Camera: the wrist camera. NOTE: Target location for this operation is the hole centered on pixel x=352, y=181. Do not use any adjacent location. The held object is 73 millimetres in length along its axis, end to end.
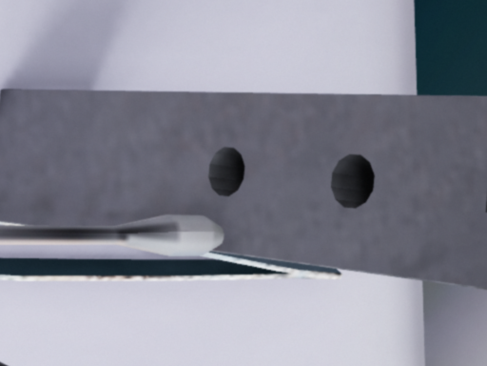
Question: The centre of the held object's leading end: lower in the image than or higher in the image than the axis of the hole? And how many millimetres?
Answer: lower, 8 mm

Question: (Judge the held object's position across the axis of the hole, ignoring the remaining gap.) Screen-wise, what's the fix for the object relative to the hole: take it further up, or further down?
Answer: Take it further up on the screen.

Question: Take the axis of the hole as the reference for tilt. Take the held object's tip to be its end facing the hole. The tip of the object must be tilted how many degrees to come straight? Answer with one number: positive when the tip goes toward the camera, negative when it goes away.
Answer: -5°

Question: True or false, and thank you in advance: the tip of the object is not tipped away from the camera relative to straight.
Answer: True

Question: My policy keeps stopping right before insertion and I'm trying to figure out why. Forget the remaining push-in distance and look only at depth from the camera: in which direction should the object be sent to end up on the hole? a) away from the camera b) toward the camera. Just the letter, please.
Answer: b

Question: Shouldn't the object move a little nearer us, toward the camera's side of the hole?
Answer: Yes

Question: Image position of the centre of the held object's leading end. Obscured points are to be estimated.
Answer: [217, 235]

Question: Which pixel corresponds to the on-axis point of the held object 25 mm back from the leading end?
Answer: [26, 235]

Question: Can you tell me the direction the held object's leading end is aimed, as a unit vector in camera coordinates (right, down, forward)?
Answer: [0.82, 0.04, 0.57]

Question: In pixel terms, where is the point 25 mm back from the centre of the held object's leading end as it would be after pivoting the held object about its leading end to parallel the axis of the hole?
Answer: [40, 219]

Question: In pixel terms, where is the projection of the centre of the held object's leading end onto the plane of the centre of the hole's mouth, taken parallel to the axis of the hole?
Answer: [307, 243]

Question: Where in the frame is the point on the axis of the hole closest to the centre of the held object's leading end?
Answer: [262, 168]
